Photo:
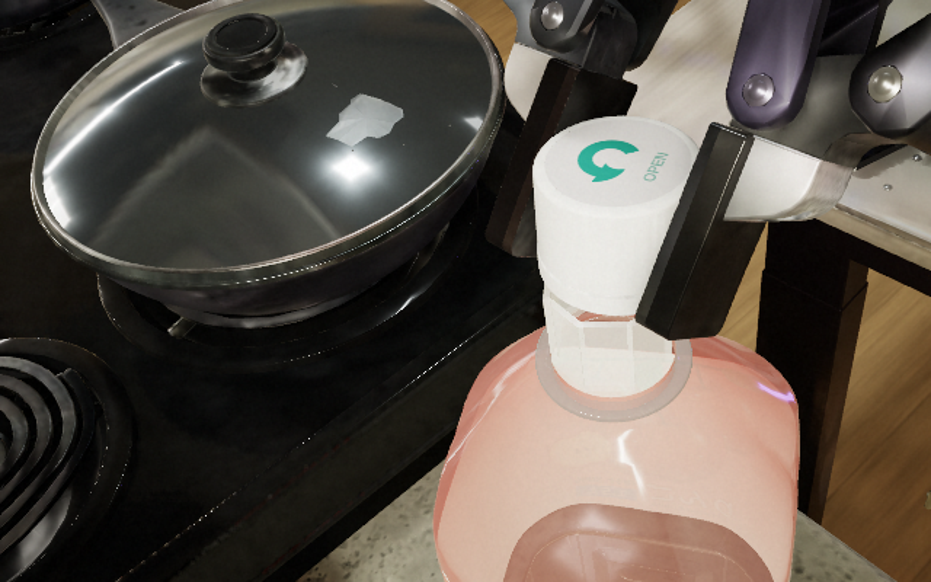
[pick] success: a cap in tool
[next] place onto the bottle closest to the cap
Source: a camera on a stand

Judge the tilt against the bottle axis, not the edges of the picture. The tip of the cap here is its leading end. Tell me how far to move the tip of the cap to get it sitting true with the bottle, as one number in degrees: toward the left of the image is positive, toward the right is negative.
-2°
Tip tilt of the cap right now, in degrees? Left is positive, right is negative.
+2°
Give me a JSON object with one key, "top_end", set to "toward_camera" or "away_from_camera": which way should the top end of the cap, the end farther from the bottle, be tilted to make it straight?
{"top_end": "toward_camera"}
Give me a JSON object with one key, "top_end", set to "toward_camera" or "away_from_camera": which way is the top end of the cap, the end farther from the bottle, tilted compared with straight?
{"top_end": "away_from_camera"}
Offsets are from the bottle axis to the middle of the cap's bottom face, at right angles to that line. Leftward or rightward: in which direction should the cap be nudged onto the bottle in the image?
Leftward
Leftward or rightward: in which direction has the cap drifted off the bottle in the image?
Rightward
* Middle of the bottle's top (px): (607, 279)
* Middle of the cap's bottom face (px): (619, 258)
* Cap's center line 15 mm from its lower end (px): (618, 196)
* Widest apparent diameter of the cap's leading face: 163 px
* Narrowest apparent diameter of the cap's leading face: 109 px
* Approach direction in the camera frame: [0.15, 0.68, 0.72]
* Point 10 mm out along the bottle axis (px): (604, 243)
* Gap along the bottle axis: 4.3 mm
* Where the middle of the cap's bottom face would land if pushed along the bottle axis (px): (620, 273)
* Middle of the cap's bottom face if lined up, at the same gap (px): (605, 264)
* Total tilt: 4°
